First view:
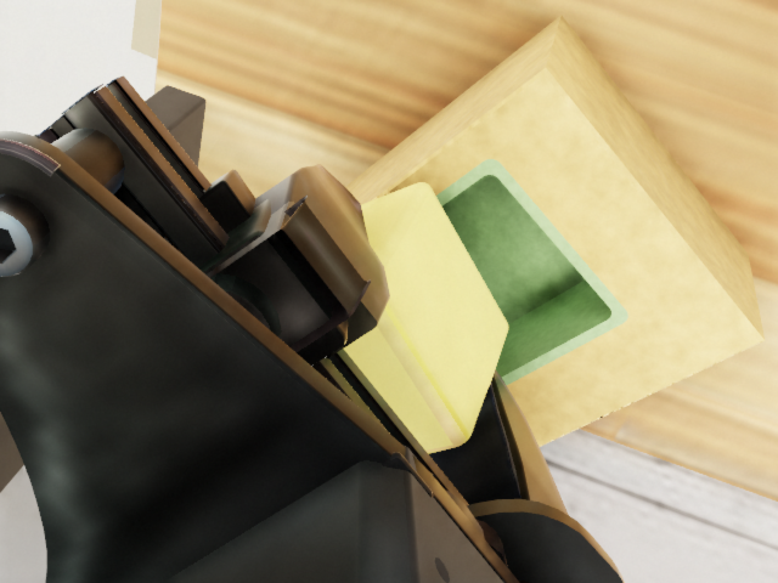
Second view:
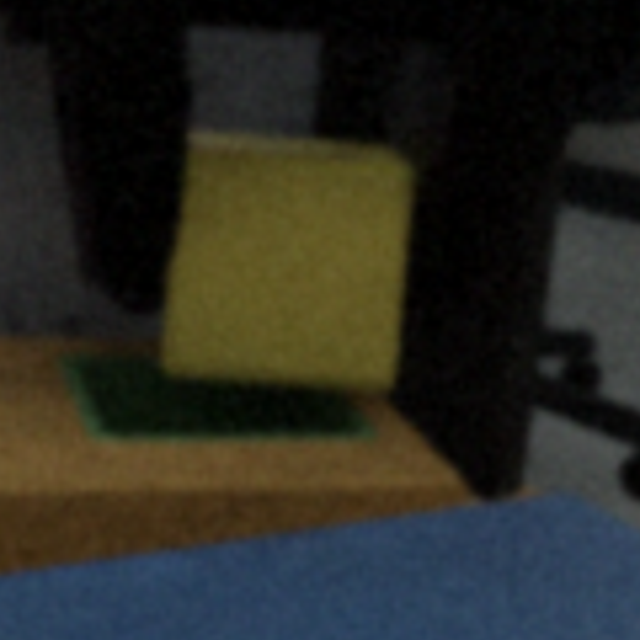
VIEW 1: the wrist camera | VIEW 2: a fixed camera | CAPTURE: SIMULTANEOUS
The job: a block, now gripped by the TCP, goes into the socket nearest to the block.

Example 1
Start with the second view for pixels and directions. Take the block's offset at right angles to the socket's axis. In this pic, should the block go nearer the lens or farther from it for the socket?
Nearer
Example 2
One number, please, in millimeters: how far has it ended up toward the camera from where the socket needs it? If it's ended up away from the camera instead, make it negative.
-11 mm
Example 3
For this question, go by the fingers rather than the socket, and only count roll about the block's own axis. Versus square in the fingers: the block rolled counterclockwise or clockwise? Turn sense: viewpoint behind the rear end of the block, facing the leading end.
clockwise
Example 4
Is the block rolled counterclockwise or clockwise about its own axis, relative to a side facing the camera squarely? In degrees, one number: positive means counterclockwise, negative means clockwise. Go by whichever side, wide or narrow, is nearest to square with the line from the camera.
2
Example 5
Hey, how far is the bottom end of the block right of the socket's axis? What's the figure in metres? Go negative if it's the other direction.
0.008
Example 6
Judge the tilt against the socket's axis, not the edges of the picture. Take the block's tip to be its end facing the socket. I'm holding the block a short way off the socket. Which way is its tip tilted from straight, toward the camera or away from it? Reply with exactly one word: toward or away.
toward
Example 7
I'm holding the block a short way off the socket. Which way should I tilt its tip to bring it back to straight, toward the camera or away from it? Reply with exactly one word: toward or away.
away
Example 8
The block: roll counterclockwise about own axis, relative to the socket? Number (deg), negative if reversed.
-13
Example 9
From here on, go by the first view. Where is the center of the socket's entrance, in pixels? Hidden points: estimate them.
[480, 291]
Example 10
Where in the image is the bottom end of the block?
[399, 277]
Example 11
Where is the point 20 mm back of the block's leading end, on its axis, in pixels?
[360, 349]
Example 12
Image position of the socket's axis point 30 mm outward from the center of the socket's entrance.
[447, 405]
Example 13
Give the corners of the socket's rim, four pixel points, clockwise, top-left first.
[353, 269], [491, 170], [615, 315], [472, 393]
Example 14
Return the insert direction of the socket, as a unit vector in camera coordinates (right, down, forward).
[0.25, -0.53, 0.81]
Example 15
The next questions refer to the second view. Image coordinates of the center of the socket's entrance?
[210, 394]
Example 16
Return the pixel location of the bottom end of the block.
[275, 364]
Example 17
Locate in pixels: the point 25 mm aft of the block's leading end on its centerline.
[289, 181]
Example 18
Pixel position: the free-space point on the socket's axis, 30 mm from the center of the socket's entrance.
[228, 166]
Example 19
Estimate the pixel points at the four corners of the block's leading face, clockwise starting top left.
[169, 336], [376, 350], [394, 395], [159, 379]
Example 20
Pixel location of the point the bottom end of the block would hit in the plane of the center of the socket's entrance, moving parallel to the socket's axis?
[274, 374]
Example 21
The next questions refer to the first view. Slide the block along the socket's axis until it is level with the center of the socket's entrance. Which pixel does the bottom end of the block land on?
[401, 272]
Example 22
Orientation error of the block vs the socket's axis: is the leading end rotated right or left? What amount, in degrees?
right, 3°
